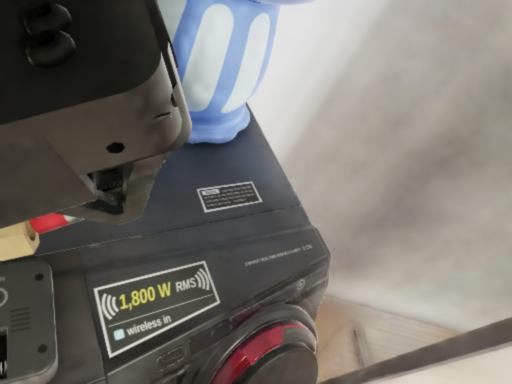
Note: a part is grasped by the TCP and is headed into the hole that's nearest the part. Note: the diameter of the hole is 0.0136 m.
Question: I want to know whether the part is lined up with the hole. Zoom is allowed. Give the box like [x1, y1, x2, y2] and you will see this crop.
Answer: [0, 180, 100, 280]
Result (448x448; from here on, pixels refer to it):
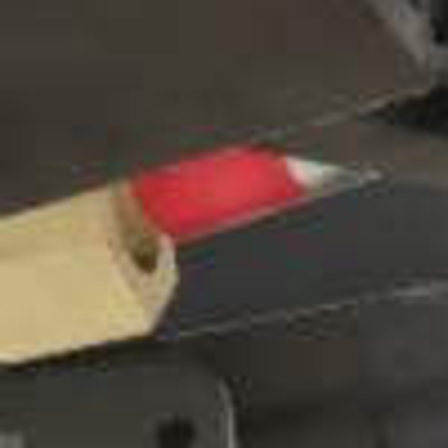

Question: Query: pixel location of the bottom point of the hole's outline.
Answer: [150, 274]

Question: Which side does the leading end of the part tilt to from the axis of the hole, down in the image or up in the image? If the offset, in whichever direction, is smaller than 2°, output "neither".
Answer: down

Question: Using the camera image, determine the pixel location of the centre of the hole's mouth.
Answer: [133, 197]

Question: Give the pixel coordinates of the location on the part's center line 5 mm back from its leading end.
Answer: [202, 172]

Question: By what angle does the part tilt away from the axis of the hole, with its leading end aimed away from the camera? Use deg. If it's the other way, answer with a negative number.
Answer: 11.9

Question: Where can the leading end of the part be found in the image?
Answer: [145, 191]

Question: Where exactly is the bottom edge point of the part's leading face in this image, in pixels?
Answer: [164, 244]

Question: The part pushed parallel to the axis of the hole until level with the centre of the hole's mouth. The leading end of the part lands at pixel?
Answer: [134, 193]

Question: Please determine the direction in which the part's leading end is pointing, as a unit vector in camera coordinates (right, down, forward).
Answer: [-0.94, 0.32, -0.11]

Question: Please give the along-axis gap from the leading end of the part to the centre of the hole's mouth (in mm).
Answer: 0.8

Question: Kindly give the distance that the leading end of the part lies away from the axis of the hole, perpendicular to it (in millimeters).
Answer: 0.6
